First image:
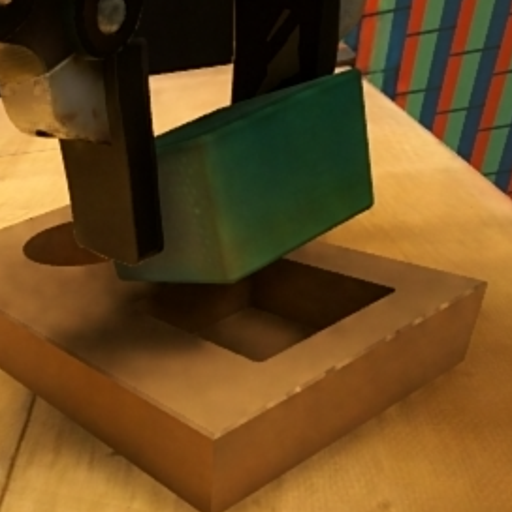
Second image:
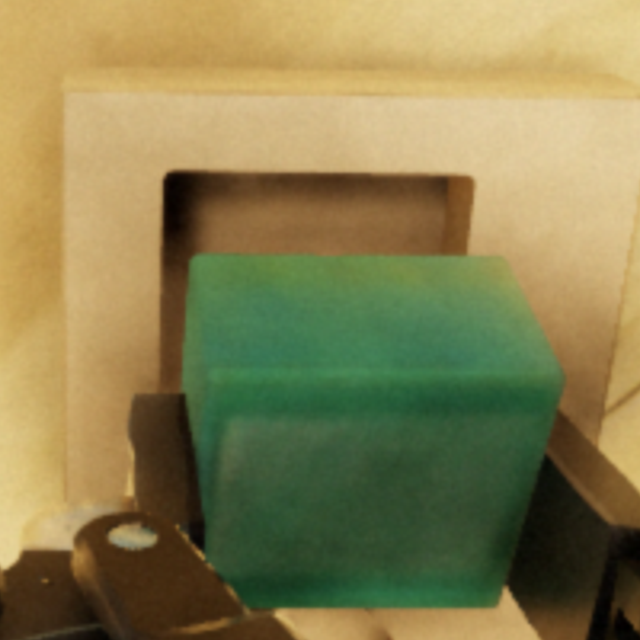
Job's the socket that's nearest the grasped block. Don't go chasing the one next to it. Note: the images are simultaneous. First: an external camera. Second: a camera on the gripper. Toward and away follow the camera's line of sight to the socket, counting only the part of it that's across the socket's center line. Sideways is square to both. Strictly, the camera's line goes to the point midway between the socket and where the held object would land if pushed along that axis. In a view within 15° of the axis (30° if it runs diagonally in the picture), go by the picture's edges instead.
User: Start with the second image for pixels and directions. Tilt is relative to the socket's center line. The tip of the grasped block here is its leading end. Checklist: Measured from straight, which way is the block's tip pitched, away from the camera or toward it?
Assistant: The tip is pitched 15° toward the camera.
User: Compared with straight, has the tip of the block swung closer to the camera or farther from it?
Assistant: closer
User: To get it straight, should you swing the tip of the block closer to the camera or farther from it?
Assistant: farther
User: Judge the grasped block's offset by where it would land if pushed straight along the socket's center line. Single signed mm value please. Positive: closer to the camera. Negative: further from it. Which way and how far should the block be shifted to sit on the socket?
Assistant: 5
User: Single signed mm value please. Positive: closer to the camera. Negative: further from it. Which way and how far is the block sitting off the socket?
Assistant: -5
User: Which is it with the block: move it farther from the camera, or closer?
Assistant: Move it closer to the camera, 5 mm.
